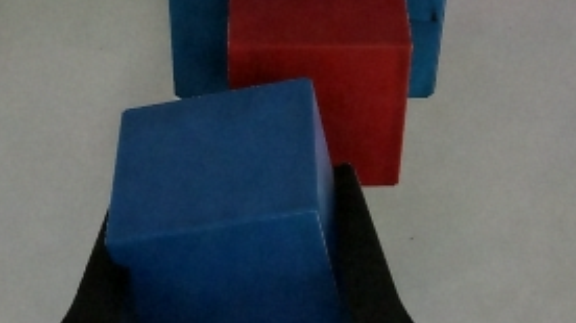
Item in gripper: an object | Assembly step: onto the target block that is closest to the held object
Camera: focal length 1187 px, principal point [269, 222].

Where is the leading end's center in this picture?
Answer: [236, 162]

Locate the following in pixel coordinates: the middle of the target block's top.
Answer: [317, 120]

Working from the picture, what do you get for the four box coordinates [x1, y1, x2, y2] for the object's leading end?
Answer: [119, 73, 343, 240]

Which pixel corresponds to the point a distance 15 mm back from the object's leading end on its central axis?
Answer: [235, 229]

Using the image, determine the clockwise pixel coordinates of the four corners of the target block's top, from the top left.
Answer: [226, 45], [414, 44], [399, 189], [230, 190]

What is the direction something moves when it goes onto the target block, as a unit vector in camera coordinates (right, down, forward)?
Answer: [-0.01, -0.69, 0.72]

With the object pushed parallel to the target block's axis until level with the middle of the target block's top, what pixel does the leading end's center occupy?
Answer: [236, 128]

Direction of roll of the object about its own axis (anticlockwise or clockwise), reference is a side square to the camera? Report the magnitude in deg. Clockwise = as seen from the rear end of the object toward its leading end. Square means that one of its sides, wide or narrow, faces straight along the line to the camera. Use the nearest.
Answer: 14° anticlockwise

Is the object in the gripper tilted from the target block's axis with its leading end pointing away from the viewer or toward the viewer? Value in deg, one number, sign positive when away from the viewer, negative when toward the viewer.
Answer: -1

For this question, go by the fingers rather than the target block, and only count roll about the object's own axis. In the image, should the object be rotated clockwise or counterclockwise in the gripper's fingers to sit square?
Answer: clockwise

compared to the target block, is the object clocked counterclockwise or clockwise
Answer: counterclockwise

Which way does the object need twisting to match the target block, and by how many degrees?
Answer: Clockwise, 12°

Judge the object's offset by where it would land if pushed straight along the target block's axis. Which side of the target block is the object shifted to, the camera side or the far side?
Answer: The far side, 1 mm.

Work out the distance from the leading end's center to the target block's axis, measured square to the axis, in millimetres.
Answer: 13
